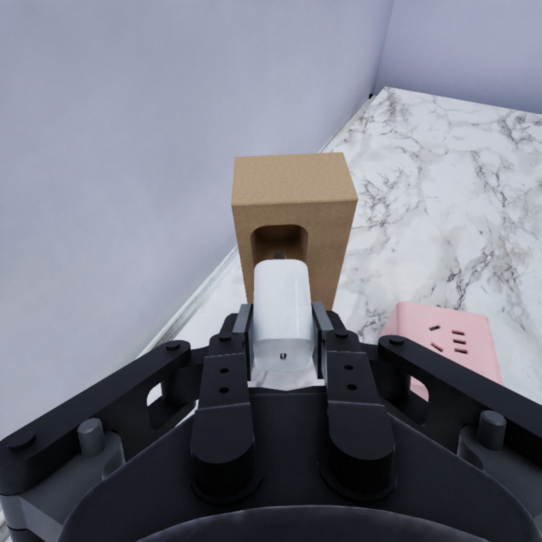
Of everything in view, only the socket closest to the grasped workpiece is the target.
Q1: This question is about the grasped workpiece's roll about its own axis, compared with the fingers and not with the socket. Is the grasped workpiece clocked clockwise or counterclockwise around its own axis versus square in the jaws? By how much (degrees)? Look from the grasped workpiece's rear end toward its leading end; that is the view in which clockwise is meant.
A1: Clockwise, 1 degree
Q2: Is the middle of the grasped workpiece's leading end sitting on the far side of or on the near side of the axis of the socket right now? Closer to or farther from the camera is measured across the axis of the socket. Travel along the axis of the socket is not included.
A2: Far side
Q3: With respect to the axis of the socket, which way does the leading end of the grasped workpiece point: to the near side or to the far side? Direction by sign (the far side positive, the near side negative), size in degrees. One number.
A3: -3
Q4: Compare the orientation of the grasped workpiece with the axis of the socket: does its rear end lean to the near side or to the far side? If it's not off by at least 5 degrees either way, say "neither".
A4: neither
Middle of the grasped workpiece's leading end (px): (279, 259)
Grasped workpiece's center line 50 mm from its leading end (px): (282, 341)
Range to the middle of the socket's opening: 17.6 cm
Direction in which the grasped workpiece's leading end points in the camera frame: [-0.01, -0.81, 0.58]
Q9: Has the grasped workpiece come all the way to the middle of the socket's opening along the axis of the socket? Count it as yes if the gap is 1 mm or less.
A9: Yes
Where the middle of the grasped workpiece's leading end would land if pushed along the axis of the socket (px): (279, 258)
